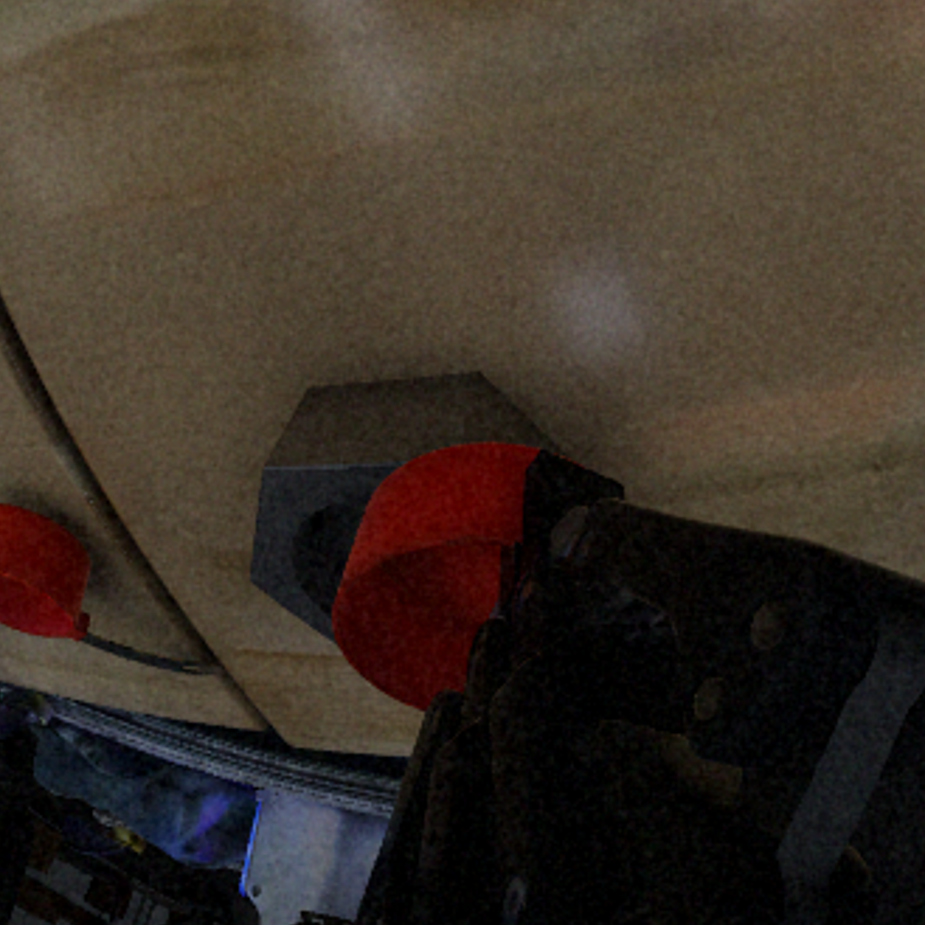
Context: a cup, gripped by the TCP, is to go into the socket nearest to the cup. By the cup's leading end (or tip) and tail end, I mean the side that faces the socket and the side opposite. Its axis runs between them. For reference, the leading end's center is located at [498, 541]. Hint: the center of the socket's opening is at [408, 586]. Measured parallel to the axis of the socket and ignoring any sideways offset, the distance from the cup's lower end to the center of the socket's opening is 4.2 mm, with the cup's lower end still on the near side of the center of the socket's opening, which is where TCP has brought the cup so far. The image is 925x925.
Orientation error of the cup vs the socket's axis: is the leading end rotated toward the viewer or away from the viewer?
Away
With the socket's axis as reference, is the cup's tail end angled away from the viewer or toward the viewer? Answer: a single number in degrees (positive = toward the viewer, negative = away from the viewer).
2
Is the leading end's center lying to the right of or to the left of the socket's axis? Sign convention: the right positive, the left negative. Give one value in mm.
21
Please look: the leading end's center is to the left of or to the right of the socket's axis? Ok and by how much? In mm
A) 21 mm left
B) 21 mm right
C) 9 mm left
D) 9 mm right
B
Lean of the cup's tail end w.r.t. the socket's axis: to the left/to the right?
Right
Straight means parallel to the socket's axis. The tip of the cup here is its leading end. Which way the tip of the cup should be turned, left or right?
It should be turned to the right.
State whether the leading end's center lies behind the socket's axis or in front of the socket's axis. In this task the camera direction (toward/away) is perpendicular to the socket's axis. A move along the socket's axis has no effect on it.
In front
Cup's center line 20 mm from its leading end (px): [494, 598]
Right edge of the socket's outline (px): [529, 614]
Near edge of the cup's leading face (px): [526, 441]
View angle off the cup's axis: 46°
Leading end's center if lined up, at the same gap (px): [405, 597]
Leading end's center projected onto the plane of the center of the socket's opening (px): [500, 529]
